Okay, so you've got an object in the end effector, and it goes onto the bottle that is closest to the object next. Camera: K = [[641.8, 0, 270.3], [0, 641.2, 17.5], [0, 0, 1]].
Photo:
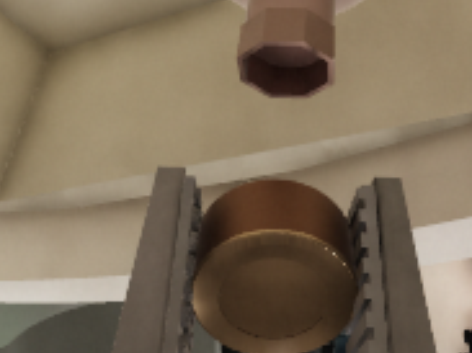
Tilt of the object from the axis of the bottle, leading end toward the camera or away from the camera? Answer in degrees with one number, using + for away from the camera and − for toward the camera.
26
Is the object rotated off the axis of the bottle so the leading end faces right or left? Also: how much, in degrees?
left, 4°
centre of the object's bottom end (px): [273, 239]
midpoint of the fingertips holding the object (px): [275, 214]
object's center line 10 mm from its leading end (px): [274, 279]
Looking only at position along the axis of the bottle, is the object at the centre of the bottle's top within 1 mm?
no
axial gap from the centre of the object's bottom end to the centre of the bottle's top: 40 mm
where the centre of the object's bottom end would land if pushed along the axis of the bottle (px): [287, 70]
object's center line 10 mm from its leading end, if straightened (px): [269, 293]
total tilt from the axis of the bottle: 26°
